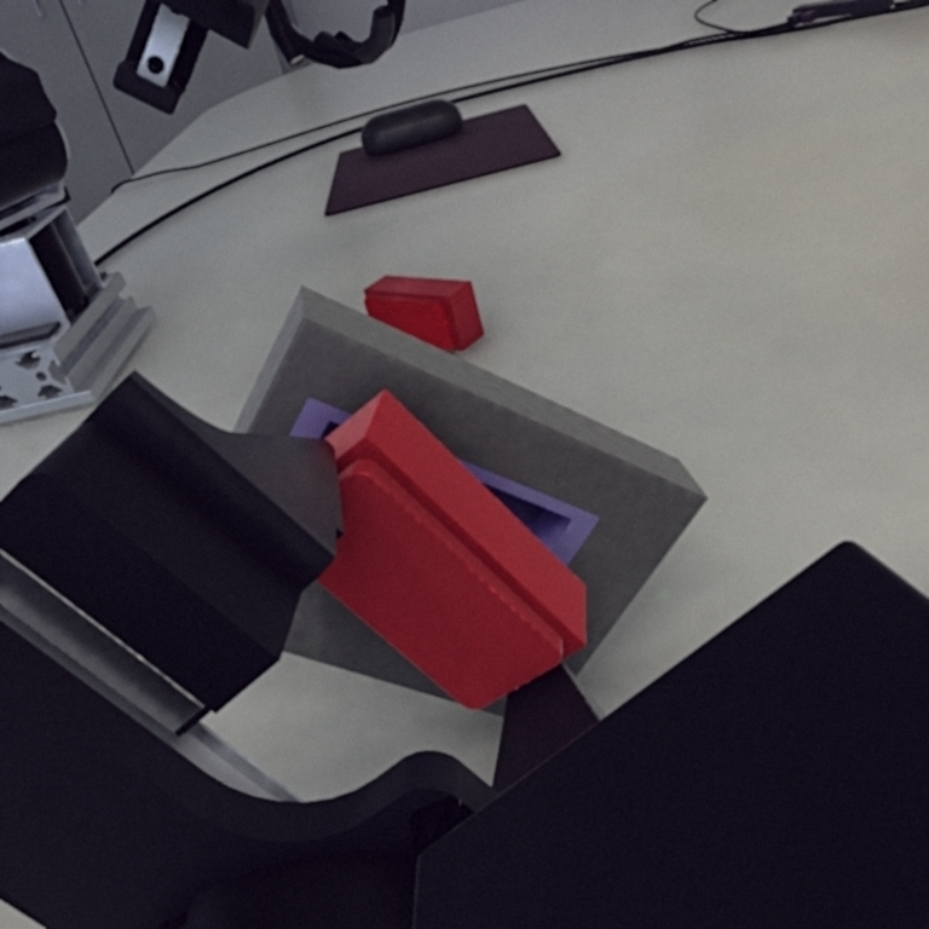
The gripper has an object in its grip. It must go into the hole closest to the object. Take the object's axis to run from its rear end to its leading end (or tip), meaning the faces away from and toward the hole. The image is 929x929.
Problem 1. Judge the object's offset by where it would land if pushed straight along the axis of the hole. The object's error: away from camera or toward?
Toward the camera.

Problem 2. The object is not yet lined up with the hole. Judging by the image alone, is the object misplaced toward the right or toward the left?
Toward the right

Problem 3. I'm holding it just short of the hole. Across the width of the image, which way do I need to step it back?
To the left.

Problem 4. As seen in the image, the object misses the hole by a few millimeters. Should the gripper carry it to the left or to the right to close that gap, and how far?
To the left, 2.7 mm

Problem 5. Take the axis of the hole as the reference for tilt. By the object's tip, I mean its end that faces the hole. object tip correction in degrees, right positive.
-16.2

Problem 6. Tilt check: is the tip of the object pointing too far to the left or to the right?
right

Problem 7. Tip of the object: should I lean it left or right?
Left.

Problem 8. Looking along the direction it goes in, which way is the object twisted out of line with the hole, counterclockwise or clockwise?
It's twisted 17.9° clockwise out of line.

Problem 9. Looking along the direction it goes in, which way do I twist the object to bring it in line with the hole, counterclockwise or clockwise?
Twist it 17.9° counterclockwise.
